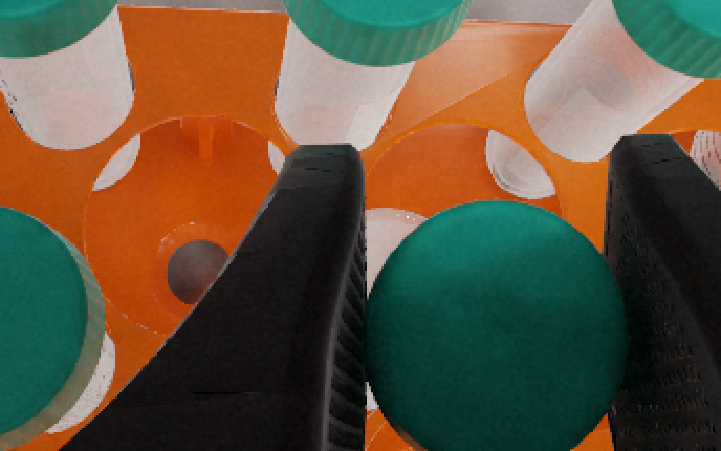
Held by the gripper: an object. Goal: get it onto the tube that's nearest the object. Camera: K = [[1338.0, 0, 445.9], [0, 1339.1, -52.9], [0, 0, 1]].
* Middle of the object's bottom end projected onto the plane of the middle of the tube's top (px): [469, 347]
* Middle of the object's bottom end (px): [490, 337]
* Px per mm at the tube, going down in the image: 11.4
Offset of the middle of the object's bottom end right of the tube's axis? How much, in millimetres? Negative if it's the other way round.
7.5
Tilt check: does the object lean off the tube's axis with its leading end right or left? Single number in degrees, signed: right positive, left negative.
8
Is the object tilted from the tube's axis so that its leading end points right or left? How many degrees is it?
8° right
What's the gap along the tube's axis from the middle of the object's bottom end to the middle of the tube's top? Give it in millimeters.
Unclear from nearly end-on: about 0 to 12 mm. A look from the side would settle it.
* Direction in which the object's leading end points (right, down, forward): [-0.02, 0.32, 0.95]
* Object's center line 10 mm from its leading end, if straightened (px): [516, 325]
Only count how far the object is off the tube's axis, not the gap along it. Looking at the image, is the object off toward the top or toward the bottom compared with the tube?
It's off toward the bottom of the image.
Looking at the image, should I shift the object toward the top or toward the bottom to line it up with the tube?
Shift it toward the top of the image.
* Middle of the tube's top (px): [386, 299]
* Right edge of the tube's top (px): [477, 301]
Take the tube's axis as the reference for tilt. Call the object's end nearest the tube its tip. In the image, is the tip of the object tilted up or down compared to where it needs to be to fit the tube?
up
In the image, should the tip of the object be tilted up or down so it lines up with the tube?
down
